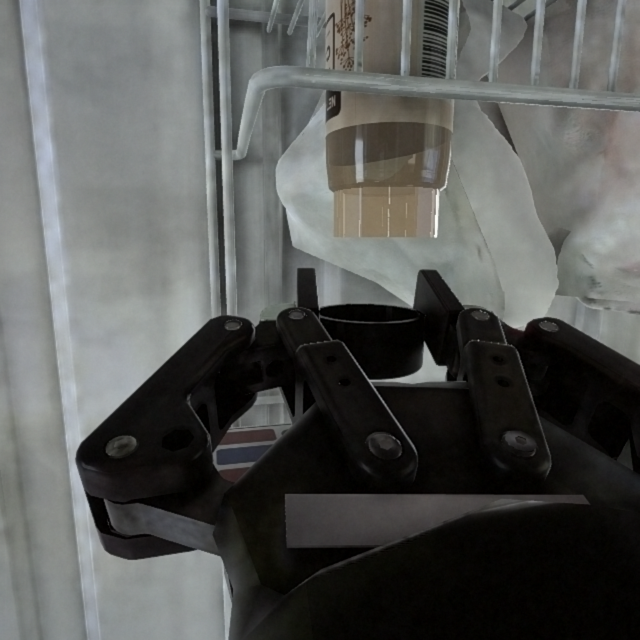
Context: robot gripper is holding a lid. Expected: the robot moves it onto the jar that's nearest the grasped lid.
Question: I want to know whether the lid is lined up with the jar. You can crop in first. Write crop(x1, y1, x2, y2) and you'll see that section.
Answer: crop(300, 170, 510, 380)
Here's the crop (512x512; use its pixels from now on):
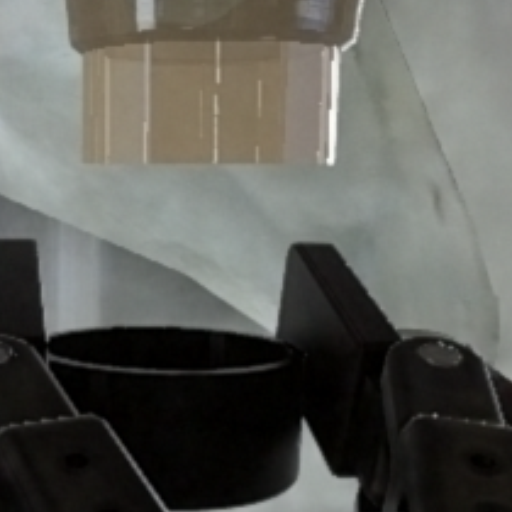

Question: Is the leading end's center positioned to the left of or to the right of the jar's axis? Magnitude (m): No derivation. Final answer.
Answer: 0.0054 m left

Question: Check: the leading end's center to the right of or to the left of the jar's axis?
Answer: left

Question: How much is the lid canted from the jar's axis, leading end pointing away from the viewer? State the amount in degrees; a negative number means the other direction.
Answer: 0

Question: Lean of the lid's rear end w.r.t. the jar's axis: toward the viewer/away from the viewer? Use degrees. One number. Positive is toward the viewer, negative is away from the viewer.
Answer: 0

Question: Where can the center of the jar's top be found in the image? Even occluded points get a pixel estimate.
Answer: [205, 165]

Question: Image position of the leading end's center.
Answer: [164, 346]

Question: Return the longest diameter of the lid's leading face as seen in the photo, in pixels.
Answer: 281

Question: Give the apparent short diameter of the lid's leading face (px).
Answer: 48

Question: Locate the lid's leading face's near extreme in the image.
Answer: [160, 373]

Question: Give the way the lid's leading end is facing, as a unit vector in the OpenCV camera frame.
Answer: [0.01, -0.98, -0.19]

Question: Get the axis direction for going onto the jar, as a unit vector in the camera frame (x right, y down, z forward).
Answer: [0.01, -0.98, -0.20]

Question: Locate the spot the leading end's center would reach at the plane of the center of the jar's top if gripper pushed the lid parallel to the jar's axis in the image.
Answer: [170, 165]

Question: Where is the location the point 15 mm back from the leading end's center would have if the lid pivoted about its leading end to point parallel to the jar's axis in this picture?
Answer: [161, 437]
